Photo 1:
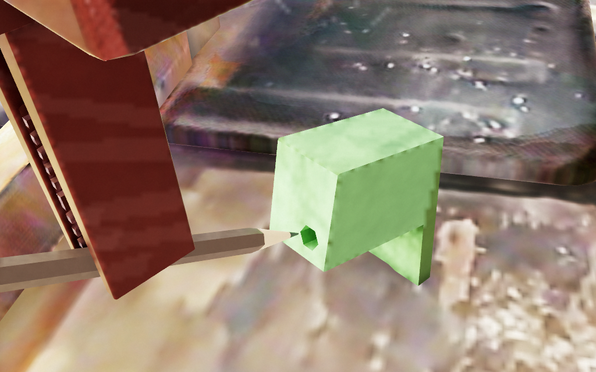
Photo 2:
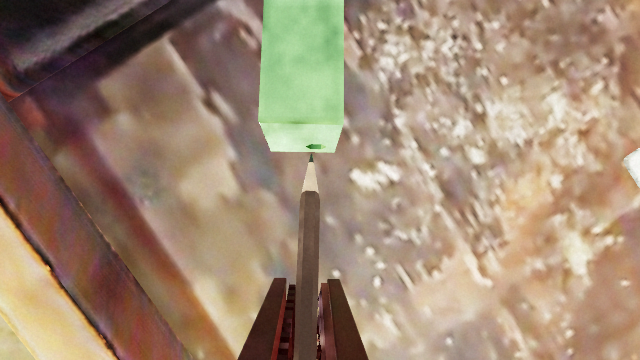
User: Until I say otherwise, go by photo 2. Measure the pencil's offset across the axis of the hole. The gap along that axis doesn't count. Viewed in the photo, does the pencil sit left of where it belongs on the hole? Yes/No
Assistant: Yes
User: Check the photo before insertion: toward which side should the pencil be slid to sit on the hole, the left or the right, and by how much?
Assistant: The right, 1.7 mm
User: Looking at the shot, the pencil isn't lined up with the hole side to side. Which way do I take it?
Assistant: Right
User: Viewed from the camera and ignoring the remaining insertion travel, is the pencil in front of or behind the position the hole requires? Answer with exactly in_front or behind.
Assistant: in_front
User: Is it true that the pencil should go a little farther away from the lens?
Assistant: Yes
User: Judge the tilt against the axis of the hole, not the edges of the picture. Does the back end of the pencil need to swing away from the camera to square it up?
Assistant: Yes
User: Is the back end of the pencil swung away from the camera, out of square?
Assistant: No
